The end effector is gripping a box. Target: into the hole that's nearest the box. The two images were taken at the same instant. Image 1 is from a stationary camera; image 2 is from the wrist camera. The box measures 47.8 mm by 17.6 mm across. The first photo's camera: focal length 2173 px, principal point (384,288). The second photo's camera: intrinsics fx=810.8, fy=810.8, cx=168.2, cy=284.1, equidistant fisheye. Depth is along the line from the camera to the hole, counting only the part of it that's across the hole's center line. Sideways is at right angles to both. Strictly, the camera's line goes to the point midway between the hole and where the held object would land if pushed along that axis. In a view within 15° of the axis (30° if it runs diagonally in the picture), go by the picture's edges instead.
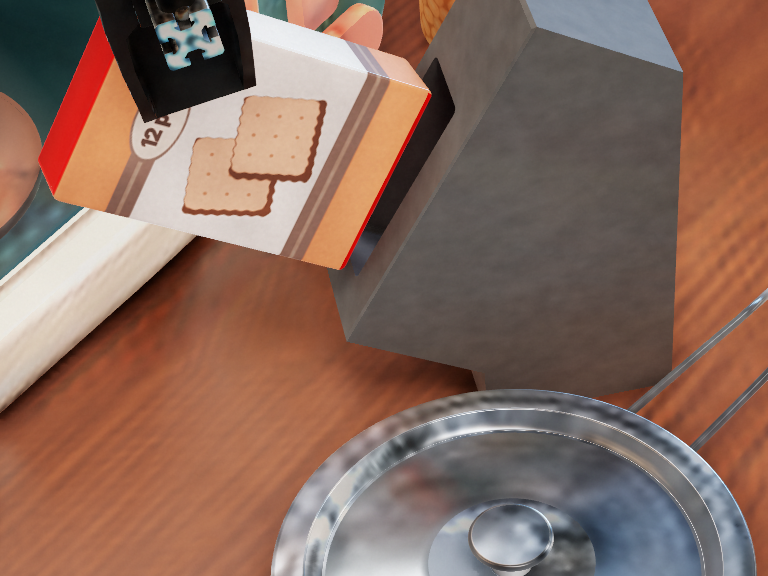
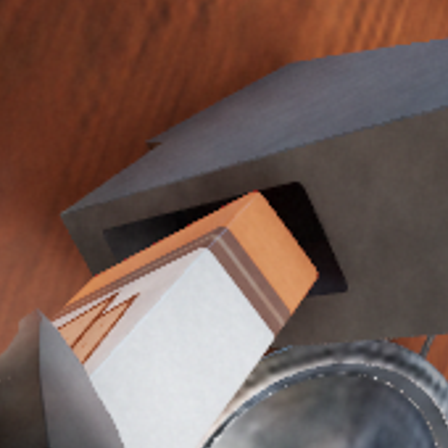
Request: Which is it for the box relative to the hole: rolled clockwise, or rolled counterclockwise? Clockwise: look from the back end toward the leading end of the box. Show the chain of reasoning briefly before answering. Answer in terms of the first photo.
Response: Across its leading end, its midline runs from (332,253) to (422,75)
Matched to the hole, that would run from (327,242) to (428,86)
So it's rolled about 11° counterclockwise
Answer: counterclockwise
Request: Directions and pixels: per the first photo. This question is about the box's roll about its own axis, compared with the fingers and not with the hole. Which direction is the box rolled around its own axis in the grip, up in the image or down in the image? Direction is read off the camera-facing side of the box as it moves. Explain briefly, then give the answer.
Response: Across its leading end, its midline runs from (332,253) to (422,75)
Square in the fingers, that would run from (328,244) to (427,84)
So it's rolled about 9° up in the image
Answer: up
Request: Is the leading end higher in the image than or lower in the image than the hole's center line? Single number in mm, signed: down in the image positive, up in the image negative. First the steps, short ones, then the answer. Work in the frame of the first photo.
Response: Leading end at (376,166), hole at (395,168)
Gap along the axis ≈ 4.8 mm
Pushed straight in, it lands at (395,171)
Its miss has a component of 3.0 px down in the image
Scale that way ≈ 4.39 px/mm
Offset = 3.0 / 4.39 = 0.7 mm
Answer: 0.7
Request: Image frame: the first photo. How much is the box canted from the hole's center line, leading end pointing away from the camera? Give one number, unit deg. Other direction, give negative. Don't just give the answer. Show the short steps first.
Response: If it were straight, the box would be seen about 66° from end-on
It's seen about 61° from end-on
Its back end leans 66 - 61 = 5° towards the camera, so its leading end points away from the camera
Answer: 5
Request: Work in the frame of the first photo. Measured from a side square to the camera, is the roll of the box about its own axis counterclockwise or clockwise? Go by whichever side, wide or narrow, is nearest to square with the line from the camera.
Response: clockwise
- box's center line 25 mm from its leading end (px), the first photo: (281,139)
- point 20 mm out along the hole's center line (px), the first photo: (317,147)
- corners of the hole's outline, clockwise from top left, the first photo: (436,54), (456,110), (356,278), (339,221)
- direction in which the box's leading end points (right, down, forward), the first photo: [0.84, 0.21, 0.50]
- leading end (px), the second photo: (197,273)
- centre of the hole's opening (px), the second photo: (213,257)
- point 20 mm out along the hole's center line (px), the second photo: (147,318)
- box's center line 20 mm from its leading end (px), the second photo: (136,342)
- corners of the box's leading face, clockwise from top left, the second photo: (95,274), (260,185), (323,272), (149,341)
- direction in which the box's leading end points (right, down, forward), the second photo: [0.52, -0.57, 0.64]
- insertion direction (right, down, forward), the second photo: [0.58, -0.52, 0.62]
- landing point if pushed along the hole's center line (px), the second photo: (212,260)
